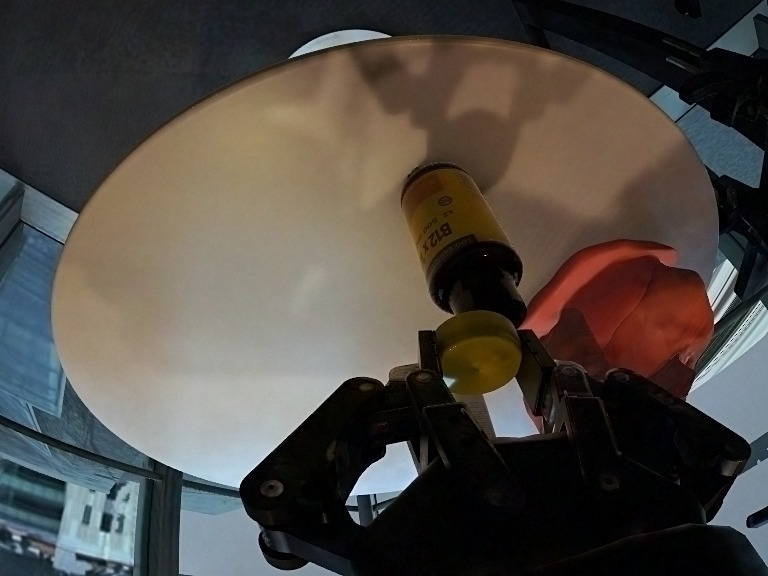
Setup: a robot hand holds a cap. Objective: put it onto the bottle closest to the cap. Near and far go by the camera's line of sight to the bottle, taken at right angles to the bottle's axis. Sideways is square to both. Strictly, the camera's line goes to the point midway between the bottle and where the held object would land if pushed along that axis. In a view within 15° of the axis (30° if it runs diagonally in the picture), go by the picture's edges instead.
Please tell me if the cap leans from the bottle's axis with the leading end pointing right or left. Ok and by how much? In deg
4 deg right
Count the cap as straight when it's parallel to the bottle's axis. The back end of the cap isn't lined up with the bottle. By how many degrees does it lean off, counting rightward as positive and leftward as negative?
-4°
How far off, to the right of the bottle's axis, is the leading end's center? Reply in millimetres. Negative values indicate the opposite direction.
-12.6
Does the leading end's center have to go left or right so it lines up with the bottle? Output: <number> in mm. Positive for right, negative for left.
12.6
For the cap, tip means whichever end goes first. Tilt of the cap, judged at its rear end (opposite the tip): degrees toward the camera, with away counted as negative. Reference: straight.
13°
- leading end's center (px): [473, 344]
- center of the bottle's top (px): [494, 322]
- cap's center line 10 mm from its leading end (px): [477, 360]
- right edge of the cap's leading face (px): [515, 330]
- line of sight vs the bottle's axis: 58 deg
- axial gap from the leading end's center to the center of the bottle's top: 7.9 mm
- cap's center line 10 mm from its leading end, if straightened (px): [479, 363]
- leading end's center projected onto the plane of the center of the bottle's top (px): [468, 330]
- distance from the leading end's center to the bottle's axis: 12.7 mm
